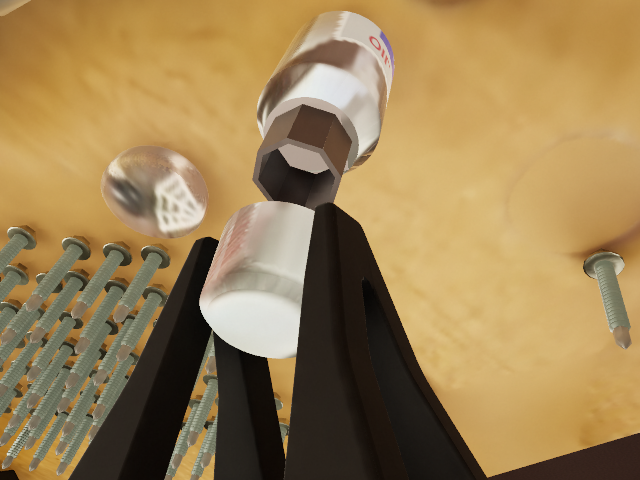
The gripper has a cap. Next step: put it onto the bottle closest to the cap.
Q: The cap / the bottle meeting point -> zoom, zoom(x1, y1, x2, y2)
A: zoom(150, 120, 440, 410)
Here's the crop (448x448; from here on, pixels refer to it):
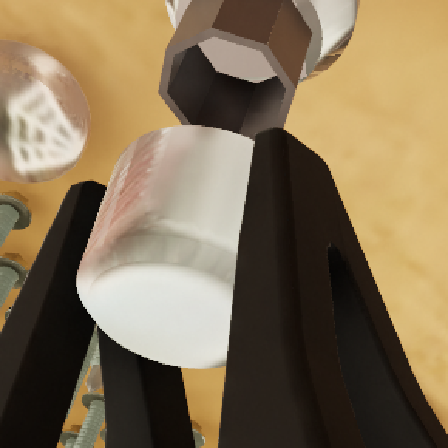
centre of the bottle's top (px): (225, 91)
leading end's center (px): (209, 196)
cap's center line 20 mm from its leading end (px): (176, 315)
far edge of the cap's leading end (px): (187, 252)
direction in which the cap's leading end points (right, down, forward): [0.16, -0.72, 0.68]
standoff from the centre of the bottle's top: 19.9 mm
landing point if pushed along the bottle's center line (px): (240, 112)
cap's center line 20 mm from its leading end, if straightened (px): (170, 305)
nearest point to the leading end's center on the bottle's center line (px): (192, 174)

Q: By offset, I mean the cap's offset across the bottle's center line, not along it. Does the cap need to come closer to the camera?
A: Yes.

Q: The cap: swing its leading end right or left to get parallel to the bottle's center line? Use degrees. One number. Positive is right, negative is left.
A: 3

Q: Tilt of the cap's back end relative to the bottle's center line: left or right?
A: right

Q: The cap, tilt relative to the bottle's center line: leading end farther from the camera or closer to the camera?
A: closer
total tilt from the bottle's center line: 6°
